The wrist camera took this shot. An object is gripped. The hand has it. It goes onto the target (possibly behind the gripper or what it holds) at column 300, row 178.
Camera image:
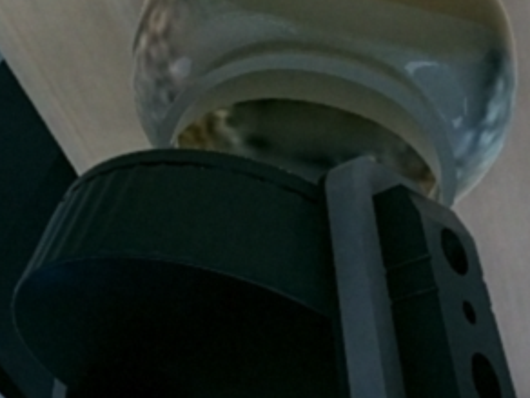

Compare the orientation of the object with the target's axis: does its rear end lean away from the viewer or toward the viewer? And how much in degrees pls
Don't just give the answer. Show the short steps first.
Leading end at (222, 268)
10 mm back along its center line: (209, 318)
If it were straight, that would be at (210, 315)
The difference has a component of 2.7 px away from the viewer
At about 3.32 px/mm, that's 2.7 / 3.32 = 0.8 mm
Its rear end leans asin(0.8 / 10) = 5° that way, so its leading end points toward the viewer
Answer: away, 5°

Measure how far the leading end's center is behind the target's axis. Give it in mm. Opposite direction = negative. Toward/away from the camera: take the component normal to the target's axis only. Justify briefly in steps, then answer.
Leading end at (222, 268), target at (300, 178)
Gap along the axis ≈ 22.3 mm
Pushed straight on, it lands at (244, 182)
Its miss has a component of 15.8 px away from the viewer
Scale that way ≈ 3.35 px/mm
Offset = 15.8 / 3.35 = 4.7 mm
Answer: 4.7

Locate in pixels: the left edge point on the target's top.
(156, 147)

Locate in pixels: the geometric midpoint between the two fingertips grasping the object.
(226, 249)

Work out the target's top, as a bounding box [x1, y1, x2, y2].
[156, 52, 457, 274]

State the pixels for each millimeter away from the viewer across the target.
3.4

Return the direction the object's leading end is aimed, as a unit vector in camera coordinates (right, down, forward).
[0.21, -0.62, 0.76]
